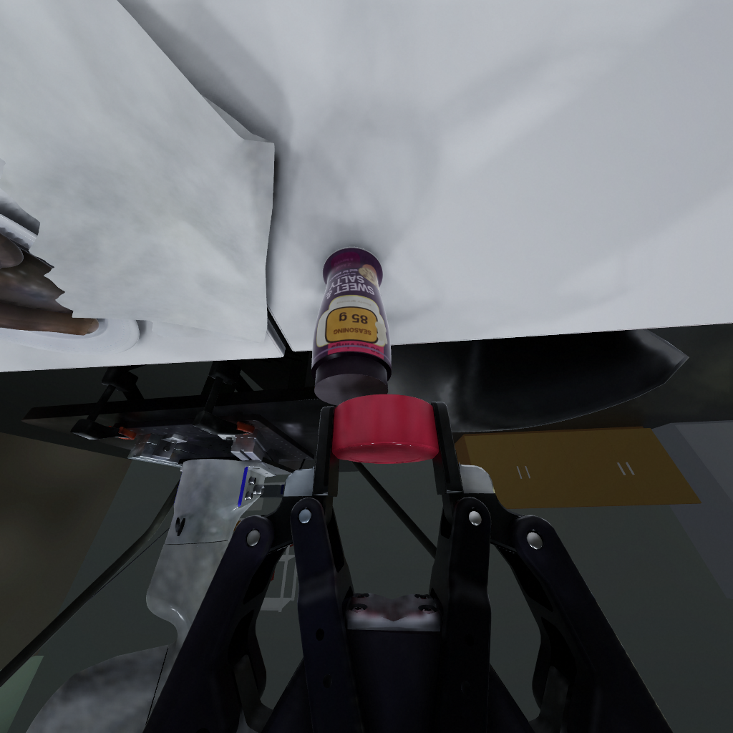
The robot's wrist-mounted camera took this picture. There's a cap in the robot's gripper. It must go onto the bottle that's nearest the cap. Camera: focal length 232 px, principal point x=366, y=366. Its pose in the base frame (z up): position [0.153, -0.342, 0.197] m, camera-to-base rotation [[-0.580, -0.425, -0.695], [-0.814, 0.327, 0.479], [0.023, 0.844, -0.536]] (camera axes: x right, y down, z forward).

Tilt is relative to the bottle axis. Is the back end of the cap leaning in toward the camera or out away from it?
away

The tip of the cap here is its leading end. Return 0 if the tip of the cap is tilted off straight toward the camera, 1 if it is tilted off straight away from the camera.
0

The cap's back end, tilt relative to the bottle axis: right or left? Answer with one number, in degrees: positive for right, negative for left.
-1.9

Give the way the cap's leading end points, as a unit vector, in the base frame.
[0.01, -0.04, -1.00]

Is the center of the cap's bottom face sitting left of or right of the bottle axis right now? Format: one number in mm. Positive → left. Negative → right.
-16.9

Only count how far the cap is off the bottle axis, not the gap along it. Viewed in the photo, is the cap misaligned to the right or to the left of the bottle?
Right

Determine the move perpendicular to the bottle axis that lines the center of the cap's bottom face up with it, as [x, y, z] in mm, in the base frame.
[2.6, 18.8, 0.0]

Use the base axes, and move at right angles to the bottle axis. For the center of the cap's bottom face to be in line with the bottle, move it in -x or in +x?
+x

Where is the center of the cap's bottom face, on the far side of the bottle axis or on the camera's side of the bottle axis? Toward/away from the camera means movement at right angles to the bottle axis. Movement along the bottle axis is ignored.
camera's side

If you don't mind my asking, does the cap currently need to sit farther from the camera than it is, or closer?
farther

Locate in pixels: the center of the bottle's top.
x=351, y=392

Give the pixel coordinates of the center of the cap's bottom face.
x=383, y=413

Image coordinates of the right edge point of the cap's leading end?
x=432, y=414

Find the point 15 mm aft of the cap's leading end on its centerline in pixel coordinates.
x=384, y=444

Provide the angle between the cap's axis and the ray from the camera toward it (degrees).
70.9

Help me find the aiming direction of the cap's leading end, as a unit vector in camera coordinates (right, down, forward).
[0.01, -0.86, 0.51]

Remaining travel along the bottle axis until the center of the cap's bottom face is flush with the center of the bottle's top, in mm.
16.5 mm

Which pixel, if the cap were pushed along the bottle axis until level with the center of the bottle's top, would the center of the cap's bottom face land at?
x=381, y=384

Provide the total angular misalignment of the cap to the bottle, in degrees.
2.6

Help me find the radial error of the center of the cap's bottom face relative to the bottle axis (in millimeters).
19.0
